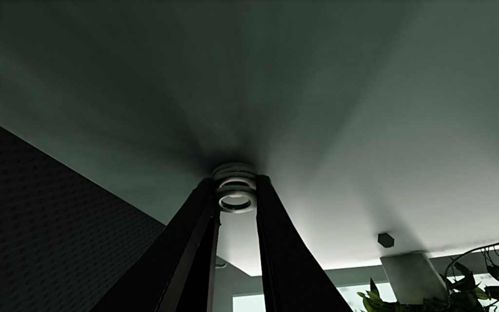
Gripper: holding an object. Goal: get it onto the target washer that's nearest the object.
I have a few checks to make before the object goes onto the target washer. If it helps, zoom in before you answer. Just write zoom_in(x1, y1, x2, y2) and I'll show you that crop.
zoom_in(180, 140, 280, 240)
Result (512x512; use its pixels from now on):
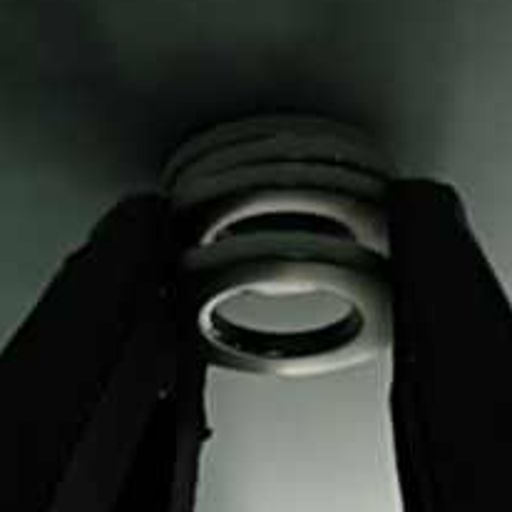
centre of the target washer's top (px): x=282, y=247
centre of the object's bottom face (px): x=283, y=299
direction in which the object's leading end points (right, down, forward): [-0.03, -0.74, 0.67]
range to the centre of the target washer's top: 6.9 cm
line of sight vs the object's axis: 62°
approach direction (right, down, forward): [-0.07, -0.80, 0.60]
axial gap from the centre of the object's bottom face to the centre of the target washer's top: 4.7 mm
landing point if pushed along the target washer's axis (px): x=282, y=243

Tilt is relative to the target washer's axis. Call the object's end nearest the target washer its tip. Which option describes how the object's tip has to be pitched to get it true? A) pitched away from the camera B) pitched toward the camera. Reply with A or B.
B

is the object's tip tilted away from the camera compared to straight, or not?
yes

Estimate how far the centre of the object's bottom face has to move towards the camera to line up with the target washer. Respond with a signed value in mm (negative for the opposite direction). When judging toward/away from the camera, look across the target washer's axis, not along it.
-0.6

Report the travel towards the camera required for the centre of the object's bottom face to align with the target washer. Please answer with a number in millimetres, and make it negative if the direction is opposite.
-0.6

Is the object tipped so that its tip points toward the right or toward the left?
Its tip points toward the right.

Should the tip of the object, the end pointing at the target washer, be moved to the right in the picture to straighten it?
No
